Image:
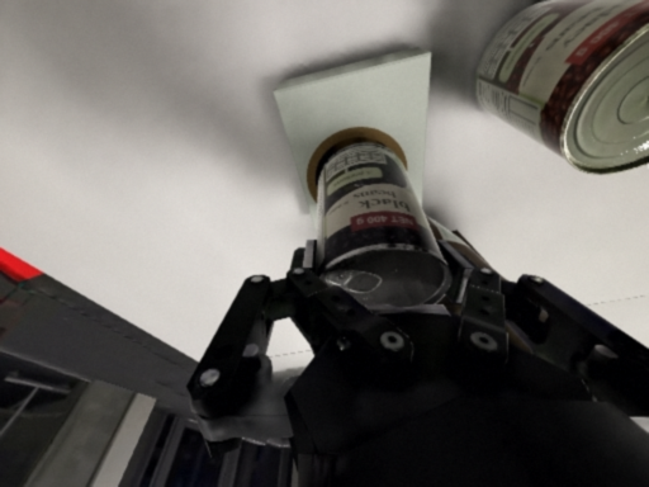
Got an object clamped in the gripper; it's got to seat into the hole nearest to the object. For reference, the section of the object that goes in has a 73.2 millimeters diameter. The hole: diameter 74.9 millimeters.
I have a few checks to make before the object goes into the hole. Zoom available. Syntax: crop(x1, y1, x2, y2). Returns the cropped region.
crop(230, 50, 540, 360)
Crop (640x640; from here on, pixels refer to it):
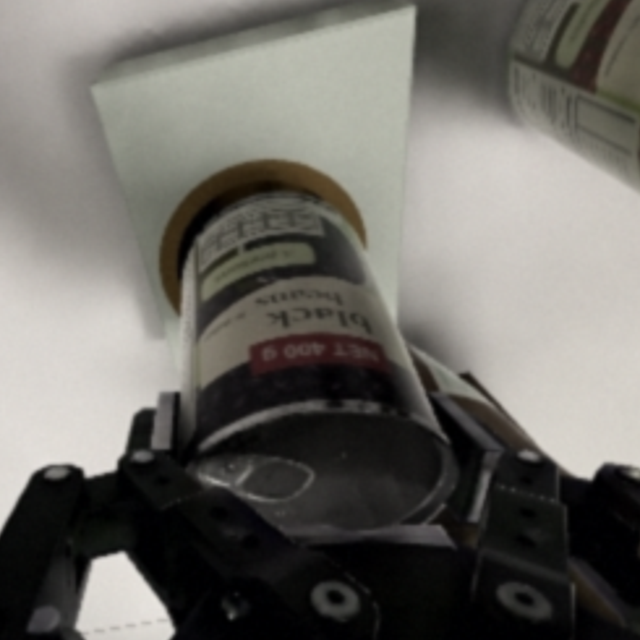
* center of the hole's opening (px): [261, 267]
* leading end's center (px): [271, 276]
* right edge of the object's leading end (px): [360, 257]
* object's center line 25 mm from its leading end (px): [278, 314]
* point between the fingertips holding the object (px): [291, 411]
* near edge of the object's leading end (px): [257, 194]
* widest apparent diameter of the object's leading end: 179 px
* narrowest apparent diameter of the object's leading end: 147 px
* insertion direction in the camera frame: [0.02, -0.68, 0.74]
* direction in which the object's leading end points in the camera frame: [-0.01, -0.73, 0.68]
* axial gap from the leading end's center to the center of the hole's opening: 16.4 mm
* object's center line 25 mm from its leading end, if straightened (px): [277, 309]
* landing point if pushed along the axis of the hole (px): [267, 257]
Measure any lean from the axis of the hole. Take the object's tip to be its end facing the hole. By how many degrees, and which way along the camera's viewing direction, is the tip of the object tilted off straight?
4.9° toward the camera
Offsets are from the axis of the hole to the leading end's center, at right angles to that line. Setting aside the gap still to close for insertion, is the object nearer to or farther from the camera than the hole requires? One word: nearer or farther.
nearer
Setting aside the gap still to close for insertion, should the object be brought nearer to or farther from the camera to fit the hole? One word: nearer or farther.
farther
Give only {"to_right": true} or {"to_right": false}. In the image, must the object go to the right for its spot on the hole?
{"to_right": false}
